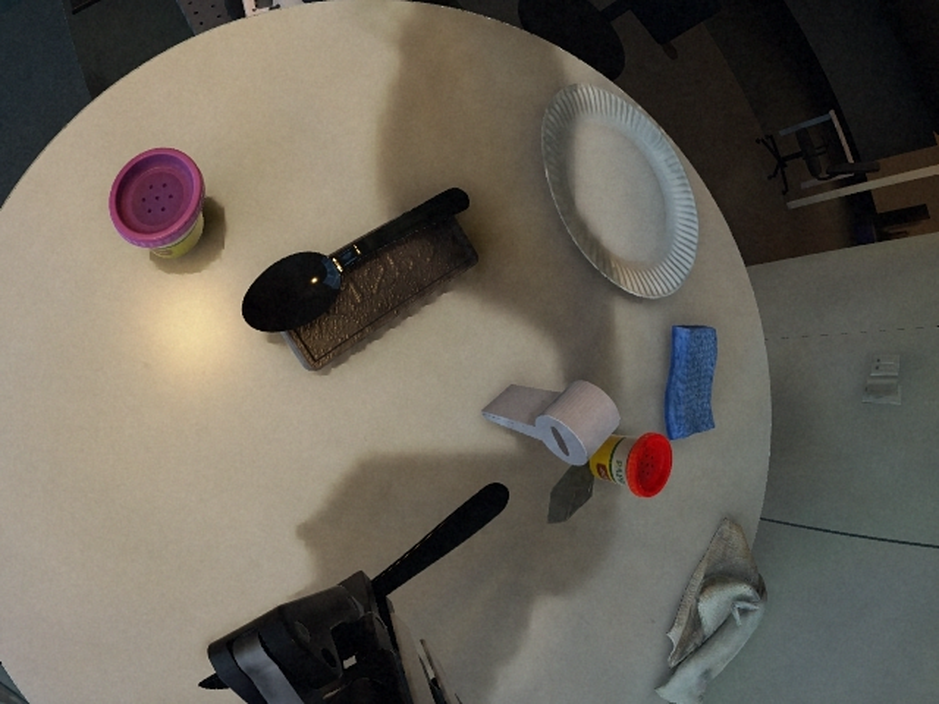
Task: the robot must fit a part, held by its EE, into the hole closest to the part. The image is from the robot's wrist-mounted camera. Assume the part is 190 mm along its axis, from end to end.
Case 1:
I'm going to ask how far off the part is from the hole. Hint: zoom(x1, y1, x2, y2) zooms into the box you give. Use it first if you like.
zoom(380, 380, 630, 630)
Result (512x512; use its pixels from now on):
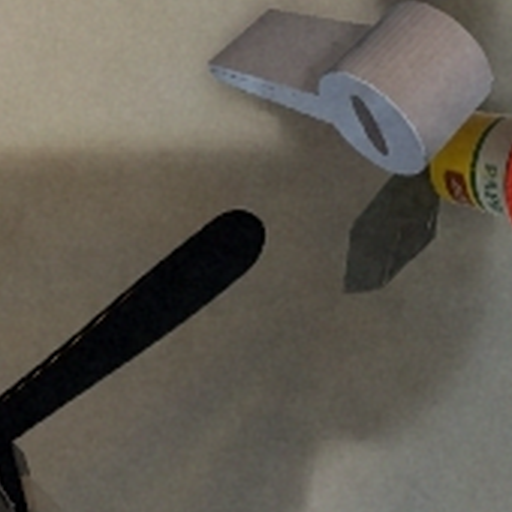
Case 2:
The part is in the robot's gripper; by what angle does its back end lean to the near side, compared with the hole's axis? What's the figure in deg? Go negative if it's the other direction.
0
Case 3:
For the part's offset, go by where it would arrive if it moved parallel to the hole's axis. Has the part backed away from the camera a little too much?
No
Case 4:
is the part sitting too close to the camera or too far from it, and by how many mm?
too close to the camera, 9.4 mm
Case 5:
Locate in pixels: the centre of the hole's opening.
(369, 125)
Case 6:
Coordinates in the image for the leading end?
(260, 221)
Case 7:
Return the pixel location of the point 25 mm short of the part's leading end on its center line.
(181, 285)
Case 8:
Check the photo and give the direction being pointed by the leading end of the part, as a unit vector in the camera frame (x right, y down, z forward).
[0.77, -0.52, 0.38]
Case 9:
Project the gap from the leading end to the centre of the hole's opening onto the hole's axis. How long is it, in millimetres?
42.9 mm
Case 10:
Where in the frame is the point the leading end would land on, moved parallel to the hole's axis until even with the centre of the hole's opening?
(373, 109)
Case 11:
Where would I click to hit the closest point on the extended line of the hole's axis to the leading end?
(260, 234)
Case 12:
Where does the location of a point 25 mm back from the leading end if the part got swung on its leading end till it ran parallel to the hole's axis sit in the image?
(186, 291)
